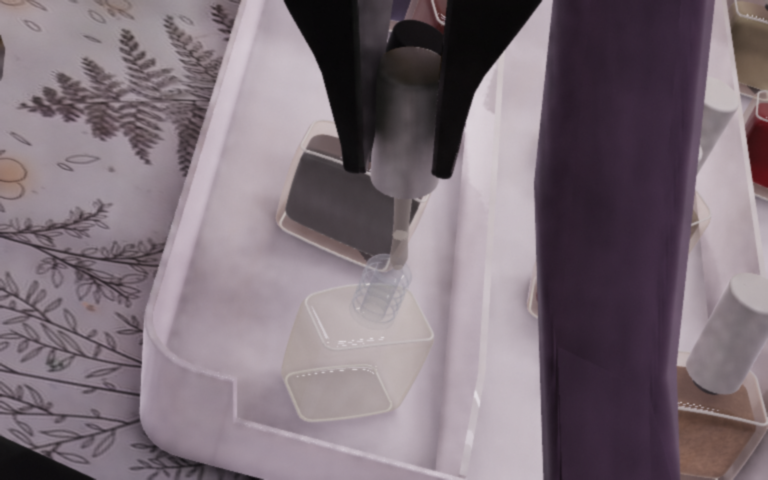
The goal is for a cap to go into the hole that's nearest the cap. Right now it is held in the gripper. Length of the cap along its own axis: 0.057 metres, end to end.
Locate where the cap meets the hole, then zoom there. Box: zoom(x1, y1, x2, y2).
zoom(340, 170, 500, 330)
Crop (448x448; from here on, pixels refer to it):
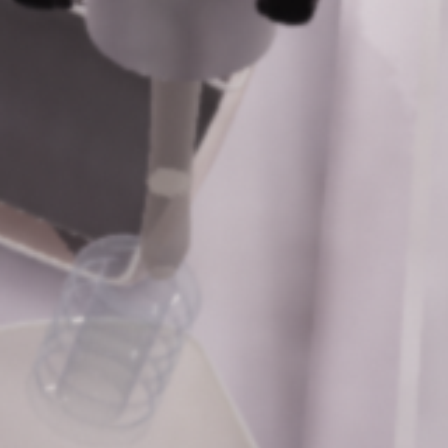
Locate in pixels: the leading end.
[162, 272]
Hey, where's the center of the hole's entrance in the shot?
[140, 277]
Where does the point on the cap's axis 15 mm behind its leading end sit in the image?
[172, 136]
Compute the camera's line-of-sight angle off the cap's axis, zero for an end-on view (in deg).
48
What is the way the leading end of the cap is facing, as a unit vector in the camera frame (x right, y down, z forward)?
[-0.05, 0.75, 0.66]
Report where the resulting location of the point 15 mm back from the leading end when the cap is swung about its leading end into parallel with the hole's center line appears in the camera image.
[216, 145]
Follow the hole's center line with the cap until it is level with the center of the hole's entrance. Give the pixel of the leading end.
[157, 286]
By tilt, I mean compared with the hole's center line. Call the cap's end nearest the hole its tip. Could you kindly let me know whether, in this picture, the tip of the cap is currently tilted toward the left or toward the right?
The tip is tilted toward the right.
